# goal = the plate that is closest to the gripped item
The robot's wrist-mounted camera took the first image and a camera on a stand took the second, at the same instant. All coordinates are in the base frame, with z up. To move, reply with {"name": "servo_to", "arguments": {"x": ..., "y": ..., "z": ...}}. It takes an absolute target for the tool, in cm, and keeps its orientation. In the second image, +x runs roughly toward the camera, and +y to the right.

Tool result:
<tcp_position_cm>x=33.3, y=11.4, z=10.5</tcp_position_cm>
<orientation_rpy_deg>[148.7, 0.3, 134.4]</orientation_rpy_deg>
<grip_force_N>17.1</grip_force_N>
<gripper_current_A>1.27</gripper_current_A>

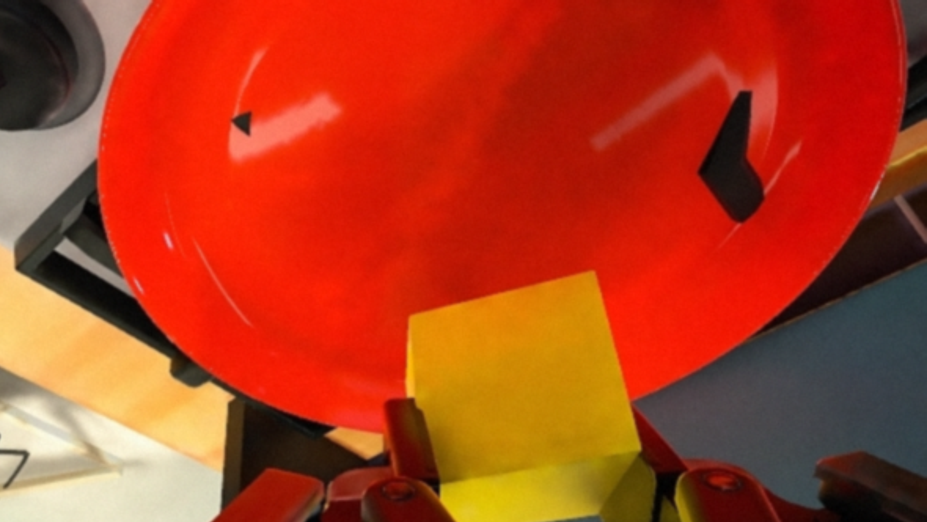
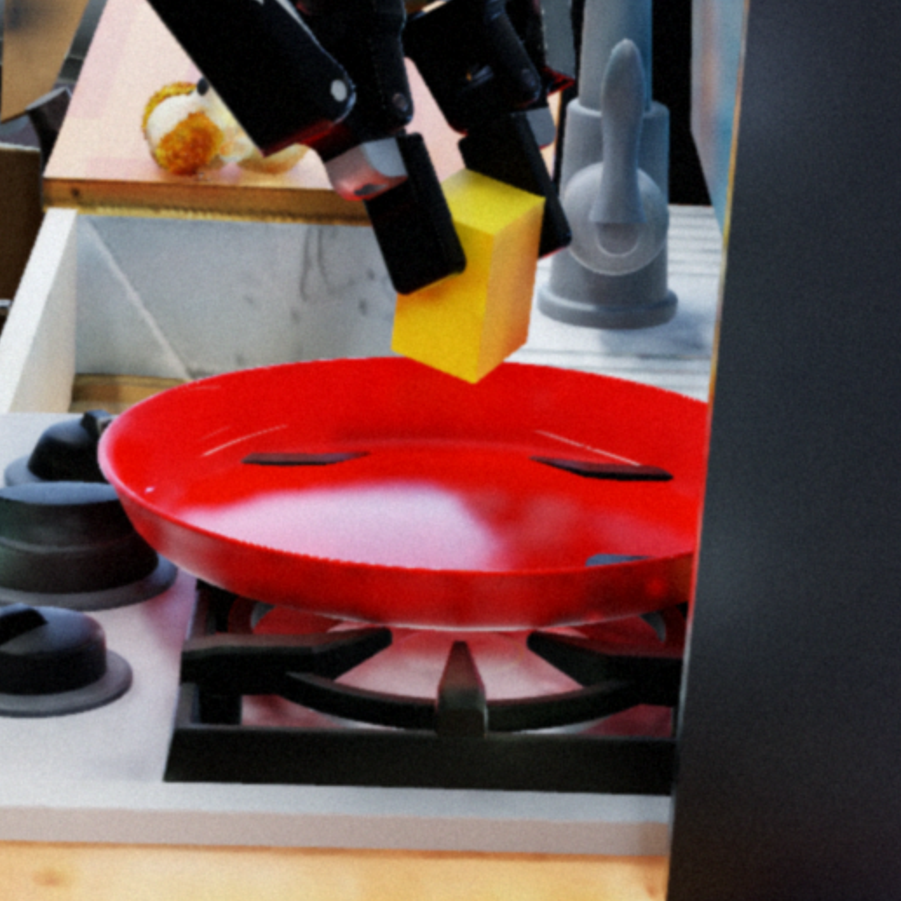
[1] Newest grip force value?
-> 17.1 N
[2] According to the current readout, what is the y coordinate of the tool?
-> 11.4 cm
